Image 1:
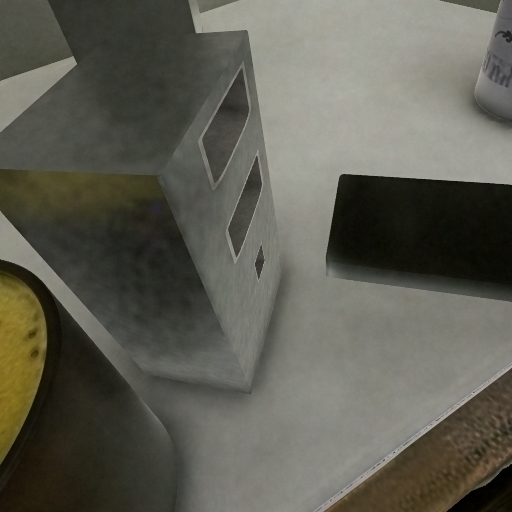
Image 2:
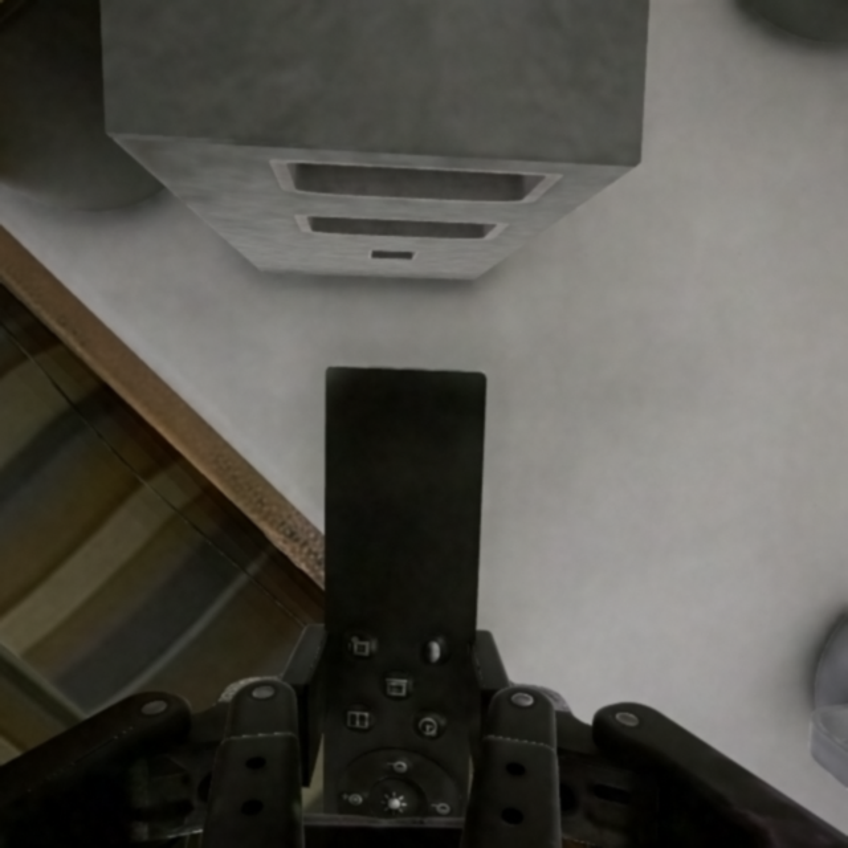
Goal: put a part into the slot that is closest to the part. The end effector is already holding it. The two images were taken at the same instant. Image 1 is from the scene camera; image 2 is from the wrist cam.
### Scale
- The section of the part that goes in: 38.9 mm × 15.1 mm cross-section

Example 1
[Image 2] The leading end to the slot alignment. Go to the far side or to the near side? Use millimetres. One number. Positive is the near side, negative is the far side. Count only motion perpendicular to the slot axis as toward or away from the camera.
10.7

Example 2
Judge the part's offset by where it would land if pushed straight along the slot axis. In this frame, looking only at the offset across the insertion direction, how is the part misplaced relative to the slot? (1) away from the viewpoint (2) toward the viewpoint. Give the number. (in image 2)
1

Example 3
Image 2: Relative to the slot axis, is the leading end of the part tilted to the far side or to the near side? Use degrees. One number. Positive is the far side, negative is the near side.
-2

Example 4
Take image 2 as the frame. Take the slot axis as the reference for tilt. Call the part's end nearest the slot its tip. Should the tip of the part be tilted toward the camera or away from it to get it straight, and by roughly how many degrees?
Away from the camera, 2°

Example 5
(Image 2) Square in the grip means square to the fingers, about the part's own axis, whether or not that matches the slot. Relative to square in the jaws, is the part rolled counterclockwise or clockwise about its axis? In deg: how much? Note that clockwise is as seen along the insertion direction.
counterclockwise, 6 degrees

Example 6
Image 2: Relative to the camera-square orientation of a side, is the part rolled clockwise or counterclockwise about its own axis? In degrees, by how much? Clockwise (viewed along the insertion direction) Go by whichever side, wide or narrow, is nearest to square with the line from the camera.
counterclockwise, 7 degrees

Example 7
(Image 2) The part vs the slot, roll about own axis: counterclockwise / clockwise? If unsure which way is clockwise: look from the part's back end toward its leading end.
counterclockwise

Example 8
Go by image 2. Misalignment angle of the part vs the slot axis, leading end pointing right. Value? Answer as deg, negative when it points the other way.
1
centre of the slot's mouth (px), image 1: [247, 205]
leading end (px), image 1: [332, 225]
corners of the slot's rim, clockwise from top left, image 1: [257, 154], [262, 187], [237, 261], [227, 228]
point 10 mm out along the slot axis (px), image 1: [273, 207]
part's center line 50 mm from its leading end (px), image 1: [476, 240]
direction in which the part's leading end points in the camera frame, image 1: [-0.96, -0.13, 0.24]
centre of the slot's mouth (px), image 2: [400, 228]
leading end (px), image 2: [408, 367]
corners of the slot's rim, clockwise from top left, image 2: [306, 216], [497, 224], [481, 239], [312, 233]
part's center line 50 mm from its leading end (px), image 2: [403, 560]
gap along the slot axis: 31.3 mm
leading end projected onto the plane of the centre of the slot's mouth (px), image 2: [410, 238]
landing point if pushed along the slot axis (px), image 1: [253, 219]

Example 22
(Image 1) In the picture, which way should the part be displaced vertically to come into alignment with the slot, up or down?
Up

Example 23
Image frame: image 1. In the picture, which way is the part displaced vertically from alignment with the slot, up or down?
Down
